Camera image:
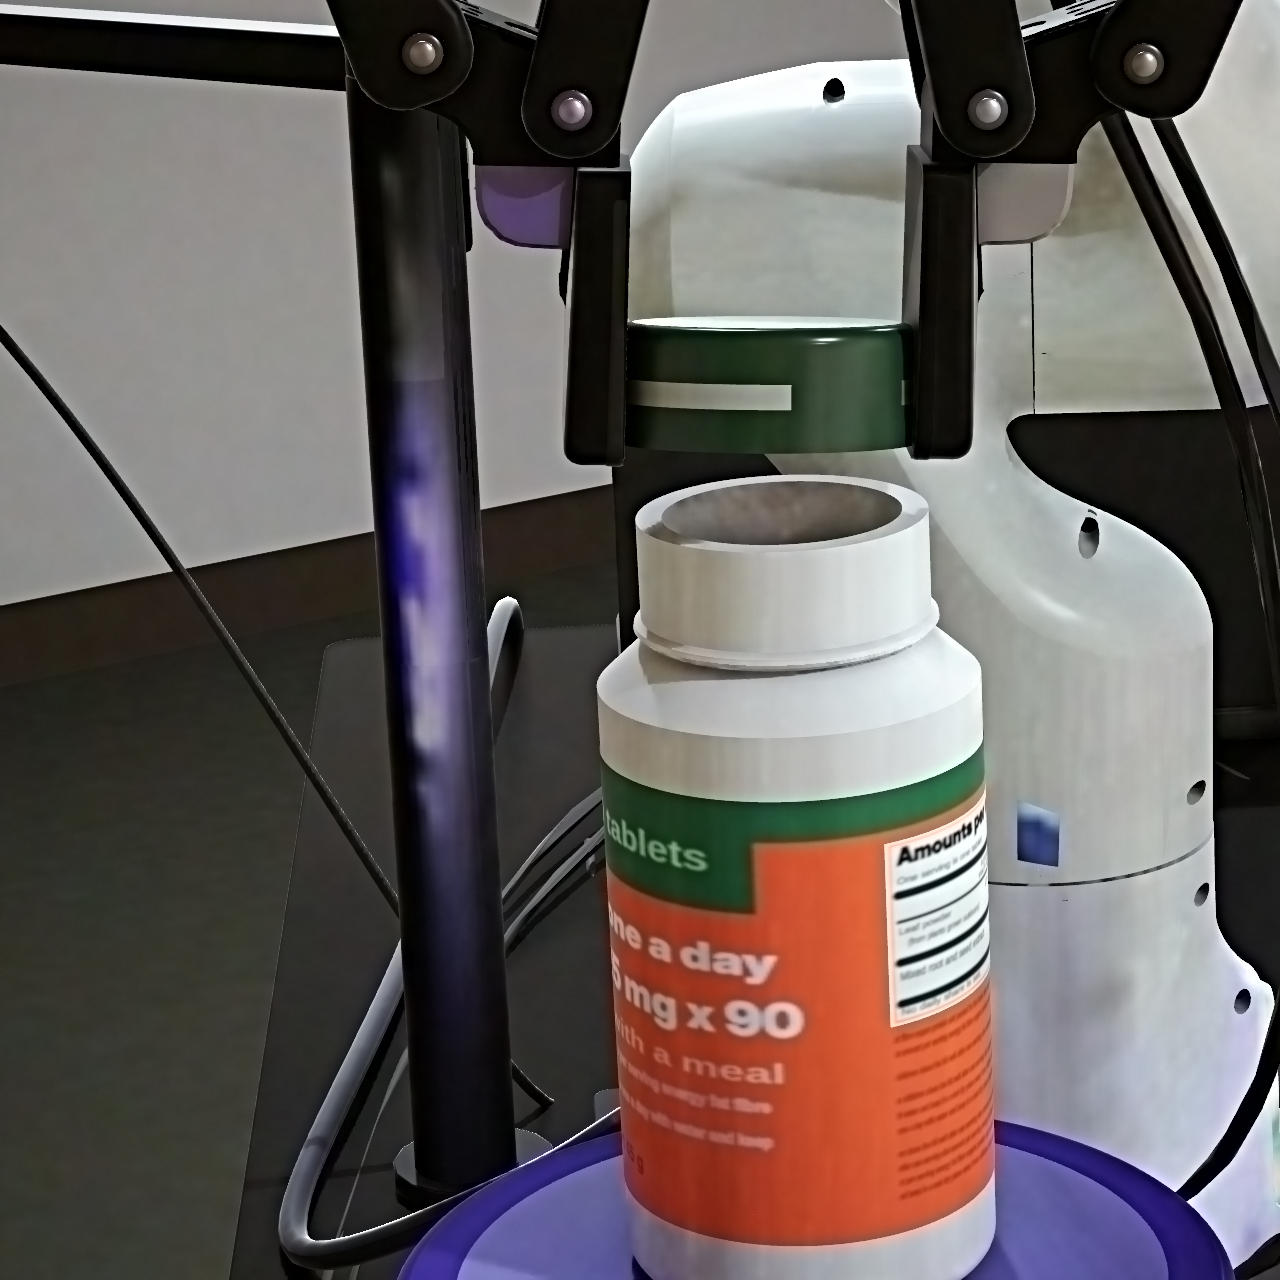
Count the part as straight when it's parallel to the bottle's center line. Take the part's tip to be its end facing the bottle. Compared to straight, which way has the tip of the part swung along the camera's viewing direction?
Toward the camera
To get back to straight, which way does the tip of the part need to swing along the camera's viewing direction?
Away from the camera
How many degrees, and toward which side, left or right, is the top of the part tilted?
2.8 degrees, right
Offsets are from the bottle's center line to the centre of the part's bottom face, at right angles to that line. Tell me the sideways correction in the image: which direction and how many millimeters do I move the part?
Right, 1.6 mm
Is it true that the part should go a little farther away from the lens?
Yes
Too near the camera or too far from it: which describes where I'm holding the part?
Too near the camera.
